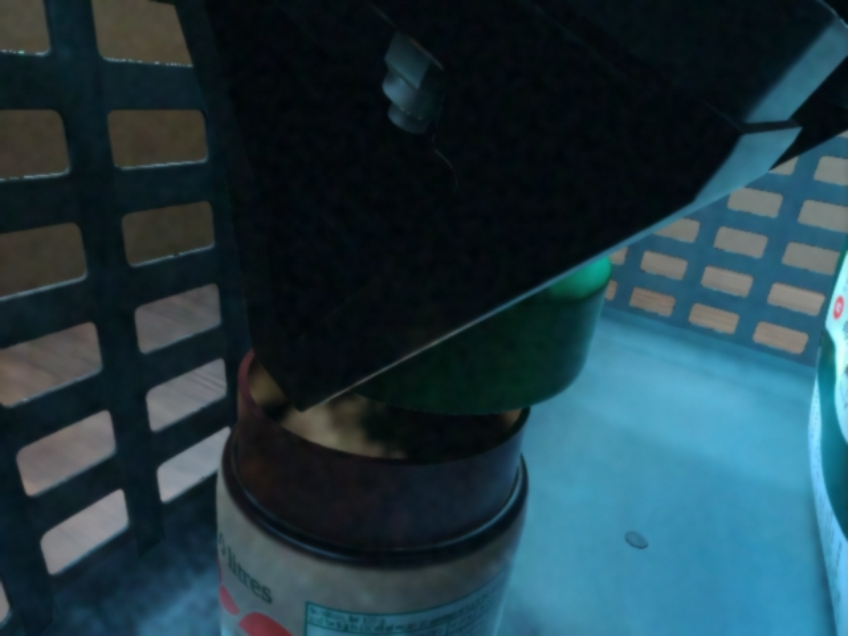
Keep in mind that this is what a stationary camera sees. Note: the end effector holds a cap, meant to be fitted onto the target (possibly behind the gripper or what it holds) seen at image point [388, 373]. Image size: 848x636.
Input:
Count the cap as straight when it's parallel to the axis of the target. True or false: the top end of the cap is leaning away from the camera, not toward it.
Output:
False

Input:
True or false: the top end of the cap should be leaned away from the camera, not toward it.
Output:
True

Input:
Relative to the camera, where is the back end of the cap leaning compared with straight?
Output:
Toward the camera

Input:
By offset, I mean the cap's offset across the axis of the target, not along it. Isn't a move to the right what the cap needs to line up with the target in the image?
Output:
No

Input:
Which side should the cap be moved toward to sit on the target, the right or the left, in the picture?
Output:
left

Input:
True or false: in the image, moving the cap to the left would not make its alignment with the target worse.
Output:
True

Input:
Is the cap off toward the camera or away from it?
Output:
away

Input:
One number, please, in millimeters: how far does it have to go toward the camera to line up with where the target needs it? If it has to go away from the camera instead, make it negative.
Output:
+10.2 mm

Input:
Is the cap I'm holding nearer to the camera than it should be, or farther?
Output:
It's farther than it should be.
